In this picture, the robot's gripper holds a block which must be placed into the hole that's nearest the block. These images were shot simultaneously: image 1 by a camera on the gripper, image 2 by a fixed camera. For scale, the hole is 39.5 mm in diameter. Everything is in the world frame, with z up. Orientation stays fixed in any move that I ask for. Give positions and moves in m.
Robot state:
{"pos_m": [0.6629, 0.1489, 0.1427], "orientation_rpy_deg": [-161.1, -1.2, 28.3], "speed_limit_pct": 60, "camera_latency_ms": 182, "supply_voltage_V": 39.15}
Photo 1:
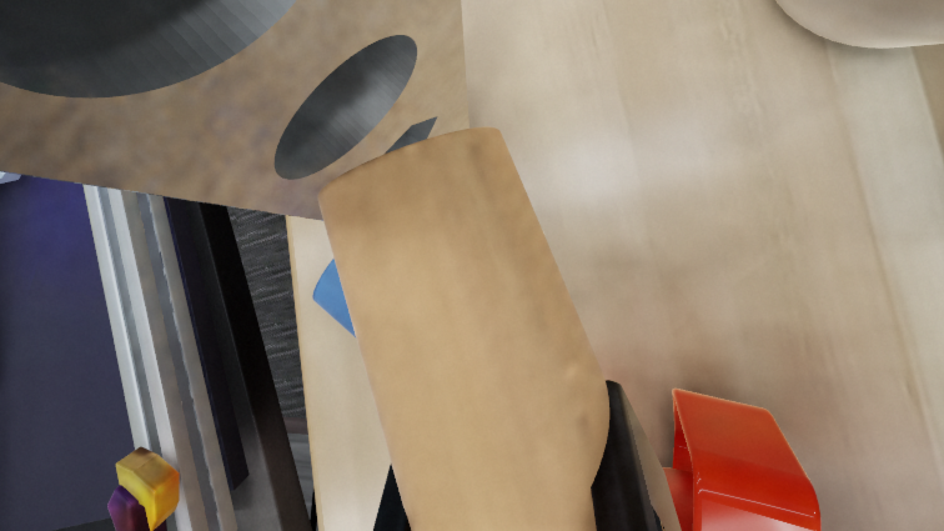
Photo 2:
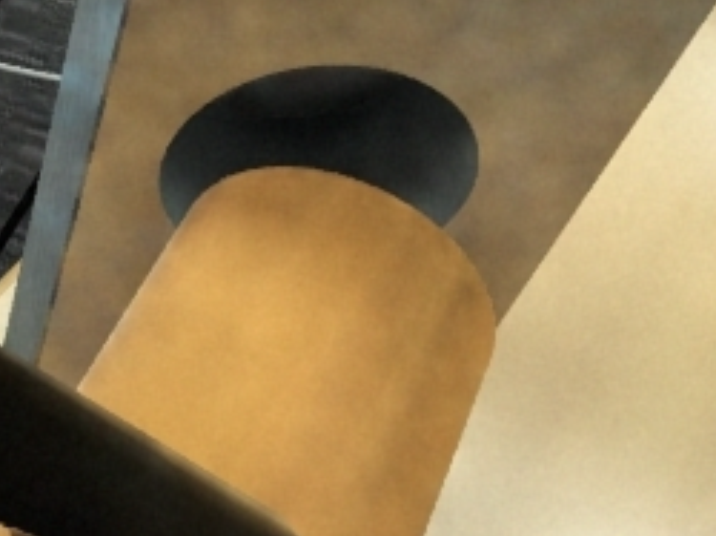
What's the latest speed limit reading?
60%
